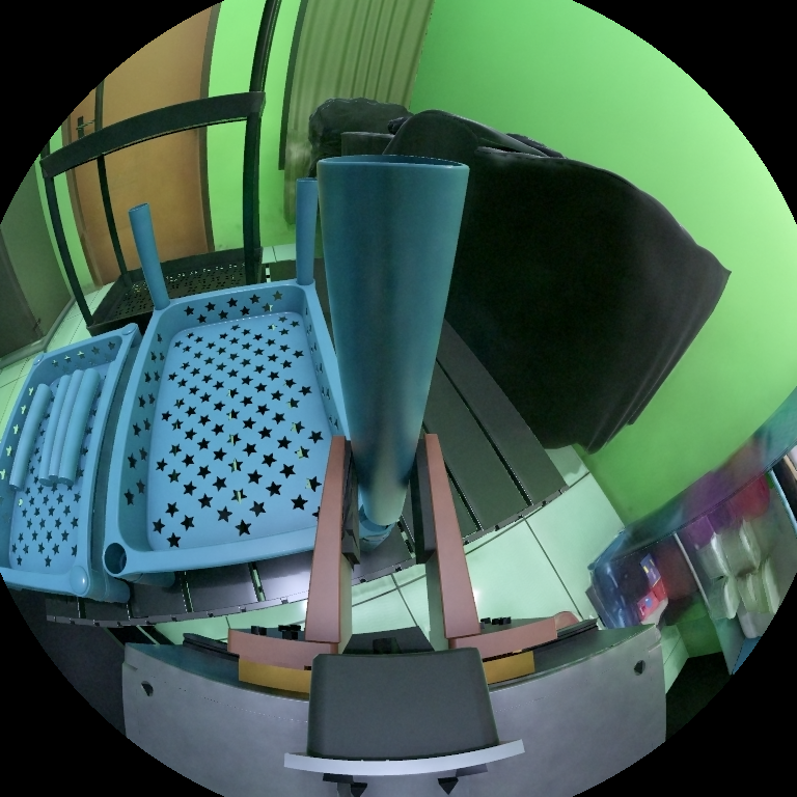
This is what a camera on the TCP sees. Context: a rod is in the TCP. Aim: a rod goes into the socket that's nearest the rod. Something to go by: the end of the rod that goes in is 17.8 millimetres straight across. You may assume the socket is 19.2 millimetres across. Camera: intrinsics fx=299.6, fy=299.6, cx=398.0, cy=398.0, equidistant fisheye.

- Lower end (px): (383, 508)
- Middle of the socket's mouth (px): (376, 515)
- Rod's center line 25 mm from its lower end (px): (383, 487)
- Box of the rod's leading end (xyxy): [364, 491, 402, 526]
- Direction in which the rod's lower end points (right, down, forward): [-0.05, 0.65, 0.76]
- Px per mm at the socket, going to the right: 1.8
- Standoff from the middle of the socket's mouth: 28.8 mm
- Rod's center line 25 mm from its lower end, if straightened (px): (391, 488)
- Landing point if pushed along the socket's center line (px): (376, 525)
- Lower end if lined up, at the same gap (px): (382, 497)
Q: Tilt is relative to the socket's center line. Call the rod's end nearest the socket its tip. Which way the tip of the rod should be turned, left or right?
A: It should be turned to the left.
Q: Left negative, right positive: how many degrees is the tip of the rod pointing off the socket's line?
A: 7°
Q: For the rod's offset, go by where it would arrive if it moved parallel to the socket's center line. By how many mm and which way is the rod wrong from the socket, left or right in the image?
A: 2.2 mm right
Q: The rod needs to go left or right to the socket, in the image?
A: Left
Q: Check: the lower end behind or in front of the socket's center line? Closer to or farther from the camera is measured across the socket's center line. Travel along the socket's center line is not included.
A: In front
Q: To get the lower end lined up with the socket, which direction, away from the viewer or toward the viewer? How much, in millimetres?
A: 5.4 mm away
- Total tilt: 7 deg
